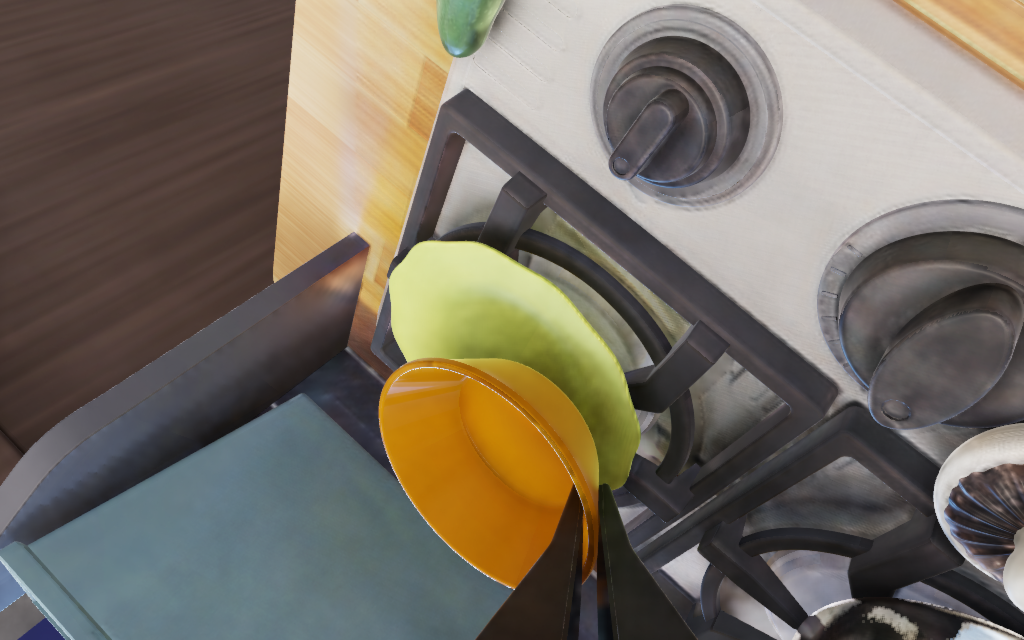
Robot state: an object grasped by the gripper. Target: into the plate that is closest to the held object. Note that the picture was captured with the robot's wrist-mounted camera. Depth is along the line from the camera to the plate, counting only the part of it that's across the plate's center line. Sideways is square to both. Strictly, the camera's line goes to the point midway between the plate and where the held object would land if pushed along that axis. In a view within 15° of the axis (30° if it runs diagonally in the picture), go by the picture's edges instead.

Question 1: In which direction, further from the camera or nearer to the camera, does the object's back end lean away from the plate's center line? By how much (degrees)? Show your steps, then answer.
If it were straight, the object would be seen about 57° from end-on
It's seen about 53° from end-on
Its back end leans 57 - 53 = 4° nearer to the camera, so its leading end points further from the camera
Final answer: 4° nearer

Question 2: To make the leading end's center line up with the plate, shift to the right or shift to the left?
Left

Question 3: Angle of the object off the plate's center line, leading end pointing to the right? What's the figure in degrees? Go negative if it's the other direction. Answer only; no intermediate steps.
3

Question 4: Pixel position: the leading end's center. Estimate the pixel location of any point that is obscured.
(528, 431)

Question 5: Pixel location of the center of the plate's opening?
(498, 380)

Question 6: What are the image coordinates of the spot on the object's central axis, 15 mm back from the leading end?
(499, 459)

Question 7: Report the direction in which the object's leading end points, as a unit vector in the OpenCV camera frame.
[0.59, -0.45, 0.67]

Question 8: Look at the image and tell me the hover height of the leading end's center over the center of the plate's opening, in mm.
6.3

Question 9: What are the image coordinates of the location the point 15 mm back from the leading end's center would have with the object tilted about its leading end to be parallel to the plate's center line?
(499, 462)

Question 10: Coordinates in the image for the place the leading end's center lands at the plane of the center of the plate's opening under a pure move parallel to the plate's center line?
(539, 419)

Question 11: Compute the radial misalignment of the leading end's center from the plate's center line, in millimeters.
18.2
